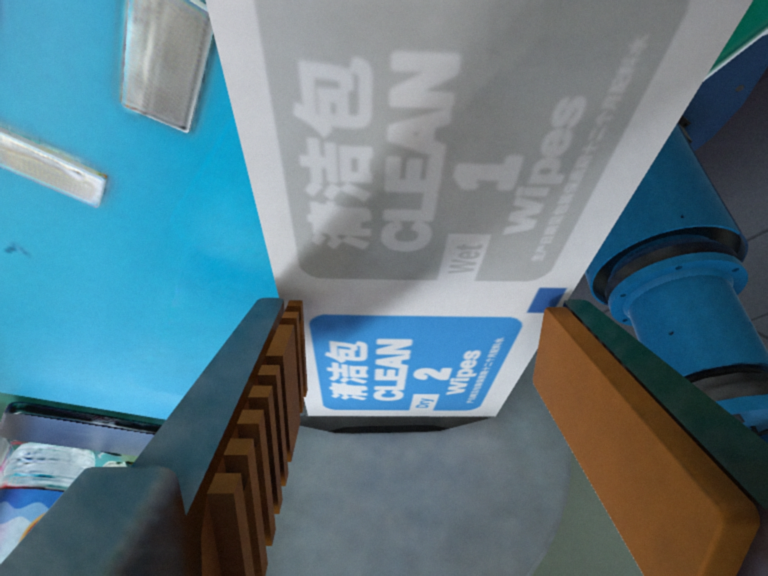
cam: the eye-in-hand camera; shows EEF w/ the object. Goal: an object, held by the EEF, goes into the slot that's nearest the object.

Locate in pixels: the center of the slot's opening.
(387, 418)

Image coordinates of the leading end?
(402, 415)

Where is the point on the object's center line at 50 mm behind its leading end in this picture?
(426, 287)

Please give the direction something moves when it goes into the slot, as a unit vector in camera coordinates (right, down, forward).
[0.03, 0.56, 0.82]

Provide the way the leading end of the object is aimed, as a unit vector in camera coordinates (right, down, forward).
[-0.04, 0.61, 0.79]

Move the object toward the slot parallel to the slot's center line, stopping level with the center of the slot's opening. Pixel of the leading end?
(402, 418)

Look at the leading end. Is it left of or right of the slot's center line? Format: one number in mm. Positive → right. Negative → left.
3.7

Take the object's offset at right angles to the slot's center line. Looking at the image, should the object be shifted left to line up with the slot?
Yes

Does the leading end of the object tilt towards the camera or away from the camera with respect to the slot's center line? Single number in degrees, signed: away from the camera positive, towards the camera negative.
-3

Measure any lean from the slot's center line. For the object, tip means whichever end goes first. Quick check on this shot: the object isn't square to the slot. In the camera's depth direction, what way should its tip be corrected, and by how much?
Away from the camera, 3°

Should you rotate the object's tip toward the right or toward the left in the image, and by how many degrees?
Toward the right, 4°
